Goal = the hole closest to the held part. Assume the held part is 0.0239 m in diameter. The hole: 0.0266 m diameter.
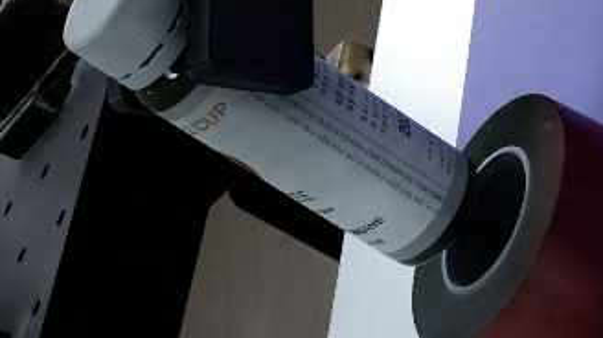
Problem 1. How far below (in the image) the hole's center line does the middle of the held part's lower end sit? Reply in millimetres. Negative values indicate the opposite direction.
+2.4
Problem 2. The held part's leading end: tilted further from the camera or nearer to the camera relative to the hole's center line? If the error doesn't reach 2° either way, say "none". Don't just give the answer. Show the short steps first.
If it were straight, the held part would be seen about 67° from end-on
It's seen about 61° from end-on
Its back end leans 67 - 61 = 6° nearer to the camera, so its leading end points further from the camera
Answer: Further
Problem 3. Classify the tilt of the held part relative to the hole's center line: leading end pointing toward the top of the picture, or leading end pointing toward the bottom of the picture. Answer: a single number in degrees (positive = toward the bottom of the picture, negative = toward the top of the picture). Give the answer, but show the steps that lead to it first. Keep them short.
Leading end at (439, 213)
50 mm back along its center line: (229, 78)
If it were straight, that would be at (201, 111)
The difference has a component of 40.6 px toward the top of the picture
At about 5.66 px/mm, that's 40.6 / 5.66 = 7.2 mm
Its back end leans asin(7.2 / 50) = 8° that way, so its leading end points toward the bottom of the picture
Answer: +8
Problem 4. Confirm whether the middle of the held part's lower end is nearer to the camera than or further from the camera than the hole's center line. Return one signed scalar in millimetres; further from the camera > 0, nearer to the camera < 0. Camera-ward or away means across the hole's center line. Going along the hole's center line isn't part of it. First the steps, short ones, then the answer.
Leading end at (439, 213), hole at (484, 219)
Gap along the axis ≈ 7.2 mm
Pushed straight in, it lands at (471, 227)
Its miss has a component of 8.9 px further from the camera
Scale that way ≈ 2.19 px/mm
Offset = 8.9 / 2.19 = 4.1 mm
Answer: +4.1
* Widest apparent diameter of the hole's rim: 142 px
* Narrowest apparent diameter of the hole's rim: 59 px
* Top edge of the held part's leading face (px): (471, 160)
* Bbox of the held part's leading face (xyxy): [397, 159, 482, 269]
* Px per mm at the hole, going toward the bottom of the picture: 5.3
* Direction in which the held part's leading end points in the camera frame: [0.70, 0.48, 0.53]
